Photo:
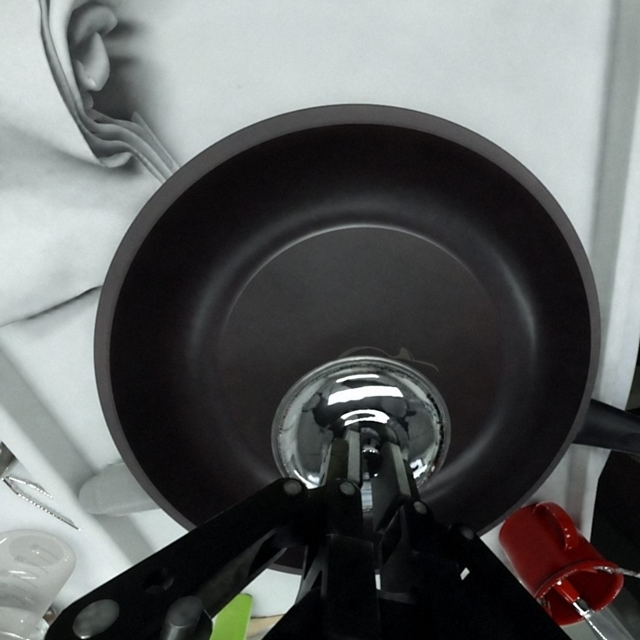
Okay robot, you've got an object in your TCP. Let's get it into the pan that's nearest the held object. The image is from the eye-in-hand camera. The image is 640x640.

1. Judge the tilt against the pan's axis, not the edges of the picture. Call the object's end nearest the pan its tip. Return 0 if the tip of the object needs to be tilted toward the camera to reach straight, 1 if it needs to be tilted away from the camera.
0

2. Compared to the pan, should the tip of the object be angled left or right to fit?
Left.

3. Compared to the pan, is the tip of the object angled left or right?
Right.

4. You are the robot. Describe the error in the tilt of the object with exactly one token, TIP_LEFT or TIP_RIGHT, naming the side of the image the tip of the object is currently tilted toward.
TIP_RIGHT

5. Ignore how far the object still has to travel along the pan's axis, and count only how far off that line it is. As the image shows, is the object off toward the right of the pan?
No

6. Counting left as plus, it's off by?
13 mm

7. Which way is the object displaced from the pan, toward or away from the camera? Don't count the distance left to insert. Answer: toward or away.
toward

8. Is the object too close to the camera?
Yes.

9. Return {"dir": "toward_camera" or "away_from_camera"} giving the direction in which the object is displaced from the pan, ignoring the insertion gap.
{"dir": "toward_camera"}
